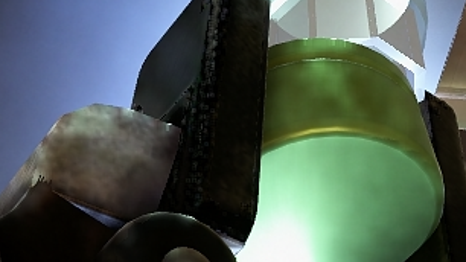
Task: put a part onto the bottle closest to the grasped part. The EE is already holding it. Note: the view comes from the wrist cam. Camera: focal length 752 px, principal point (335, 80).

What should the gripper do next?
Swing the part's rear end 4.6° left and 7.2° away from the camera, pivoting on its leading end. Move the part 4.7 mm right. Then guide it straight on.
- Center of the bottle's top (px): (346, 98)
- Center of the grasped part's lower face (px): (311, 127)
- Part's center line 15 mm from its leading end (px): (325, 214)
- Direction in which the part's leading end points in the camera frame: [-0.12, -0.59, 0.80]
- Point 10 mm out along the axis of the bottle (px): (350, 155)
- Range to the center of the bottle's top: 10.0 cm
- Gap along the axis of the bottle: 5.5 mm
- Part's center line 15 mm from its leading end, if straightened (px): (315, 225)
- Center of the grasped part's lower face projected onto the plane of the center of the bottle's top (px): (310, 96)
